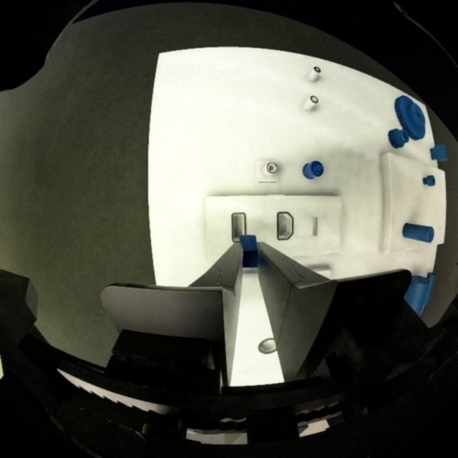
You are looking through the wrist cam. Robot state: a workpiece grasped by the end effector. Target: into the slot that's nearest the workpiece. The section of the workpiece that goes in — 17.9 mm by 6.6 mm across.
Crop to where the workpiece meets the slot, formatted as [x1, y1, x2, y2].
[190, 190, 290, 290]
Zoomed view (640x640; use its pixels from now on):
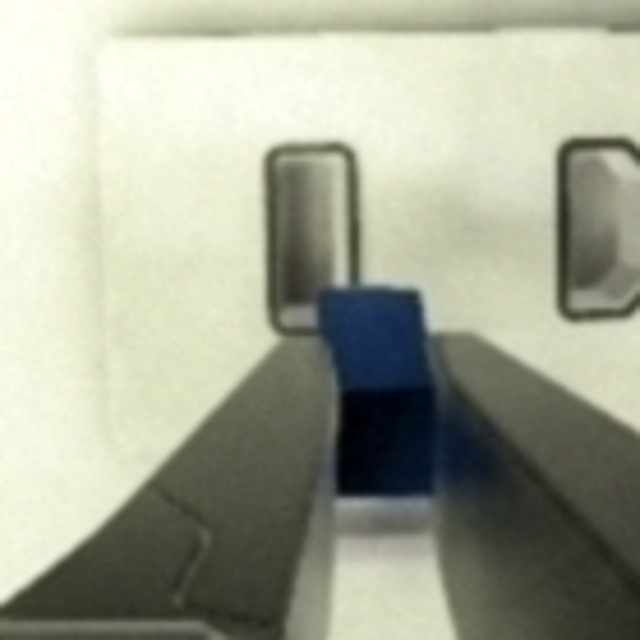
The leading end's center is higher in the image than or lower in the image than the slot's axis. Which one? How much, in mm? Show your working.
Leading end at (360, 371), slot at (312, 240)
Gap along the axis ≈ 22.4 mm
Pushed straight in, it lands at (338, 331)
Its miss has a component of 90.9 px toward the bottom of the picture
Scale that way ≈ 8.26 px/mm
Offset = 90.9 / 8.26 = 11.0 mm
Final answer: Lower, 11.0 mm
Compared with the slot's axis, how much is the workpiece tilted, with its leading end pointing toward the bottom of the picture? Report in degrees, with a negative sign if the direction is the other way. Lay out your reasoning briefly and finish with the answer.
Leading end at (360, 371)
20 mm back along its center line: (376, 424)
If it were straight, that would be at (387, 421)
The difference has a component of 3.8 px toward the bottom of the picture
At about 11.04 px/mm, that's 3.8 / 11.04 = 0.3 mm
Its tail end leans asin(0.3 / 20) = 1° that way, so its leading end points toward the top of the picture
Final answer: -1
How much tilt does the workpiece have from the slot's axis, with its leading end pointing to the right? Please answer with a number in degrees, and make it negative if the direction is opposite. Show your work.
Leading end at (360, 371)
20 mm back along its center line: (376, 424)
If it were straight, that would be at (387, 421)
The difference has a component of 10.6 px to the left
At about 11.33 px/mm, that's 10.6 / 11.33 = 0.9 mm
Its tail end leans asin(0.9 / 20) = 3° that way, so its leading end points to the right
Final answer: +3
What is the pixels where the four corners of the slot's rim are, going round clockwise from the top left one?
(278, 159), (342, 158), (345, 320), (283, 322)
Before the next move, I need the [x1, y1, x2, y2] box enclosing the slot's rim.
[278, 158, 345, 322]
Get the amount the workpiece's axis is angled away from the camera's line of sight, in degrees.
14°
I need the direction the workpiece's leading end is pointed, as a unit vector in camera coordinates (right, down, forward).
[0.02, -0.14, 0.99]
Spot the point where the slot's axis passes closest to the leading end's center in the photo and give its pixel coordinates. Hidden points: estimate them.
(330, 265)
